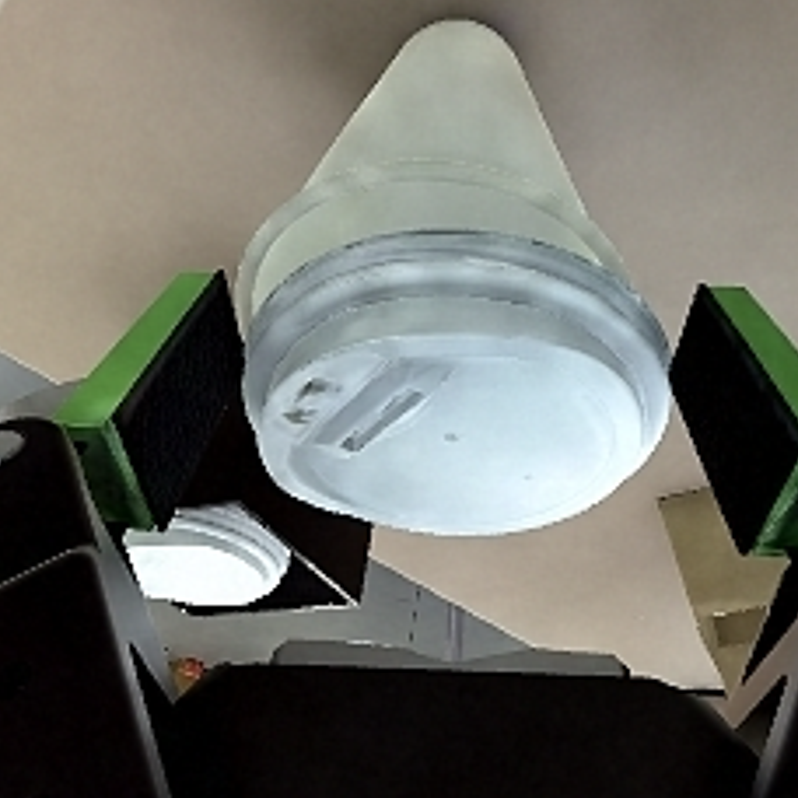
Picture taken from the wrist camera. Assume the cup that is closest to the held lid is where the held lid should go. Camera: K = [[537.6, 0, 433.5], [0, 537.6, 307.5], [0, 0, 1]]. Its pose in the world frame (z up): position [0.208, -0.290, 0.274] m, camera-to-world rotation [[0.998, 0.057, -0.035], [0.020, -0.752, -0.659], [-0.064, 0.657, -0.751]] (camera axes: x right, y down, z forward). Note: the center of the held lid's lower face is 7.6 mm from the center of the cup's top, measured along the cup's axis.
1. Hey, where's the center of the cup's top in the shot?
x=433, y=349

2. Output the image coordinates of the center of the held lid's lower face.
x=453, y=399

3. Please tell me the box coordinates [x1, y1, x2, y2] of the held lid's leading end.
[244, 228, 671, 501]

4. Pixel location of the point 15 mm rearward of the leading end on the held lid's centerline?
x=450, y=458

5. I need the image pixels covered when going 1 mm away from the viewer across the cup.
3.1

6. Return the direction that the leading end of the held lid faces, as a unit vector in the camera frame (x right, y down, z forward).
[0.05, -0.68, 0.73]

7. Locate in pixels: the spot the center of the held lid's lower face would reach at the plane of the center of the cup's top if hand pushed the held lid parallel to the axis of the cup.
x=454, y=373

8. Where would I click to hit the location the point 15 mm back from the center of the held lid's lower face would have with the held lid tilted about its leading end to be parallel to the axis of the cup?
x=450, y=457

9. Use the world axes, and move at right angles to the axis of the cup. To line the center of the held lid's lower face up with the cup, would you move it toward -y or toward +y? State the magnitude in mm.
+y, 7.8 mm

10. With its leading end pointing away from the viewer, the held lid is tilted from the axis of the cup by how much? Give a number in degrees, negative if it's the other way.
-1

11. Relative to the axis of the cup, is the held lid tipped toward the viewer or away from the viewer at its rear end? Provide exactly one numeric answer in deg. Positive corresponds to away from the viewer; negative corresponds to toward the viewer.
1

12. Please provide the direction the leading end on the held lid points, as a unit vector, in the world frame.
[-0.01, 0.03, -1.00]

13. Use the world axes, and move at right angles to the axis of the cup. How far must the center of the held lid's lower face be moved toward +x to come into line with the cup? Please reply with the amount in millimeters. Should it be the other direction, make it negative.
-5.1

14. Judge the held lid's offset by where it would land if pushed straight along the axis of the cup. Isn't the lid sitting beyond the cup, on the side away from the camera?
Yes

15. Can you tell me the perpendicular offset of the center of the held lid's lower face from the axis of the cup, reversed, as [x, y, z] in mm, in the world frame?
[-5.1, 7.8, 0.0]

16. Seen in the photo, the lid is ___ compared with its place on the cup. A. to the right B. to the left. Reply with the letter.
A

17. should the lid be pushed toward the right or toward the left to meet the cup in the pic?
toward the left
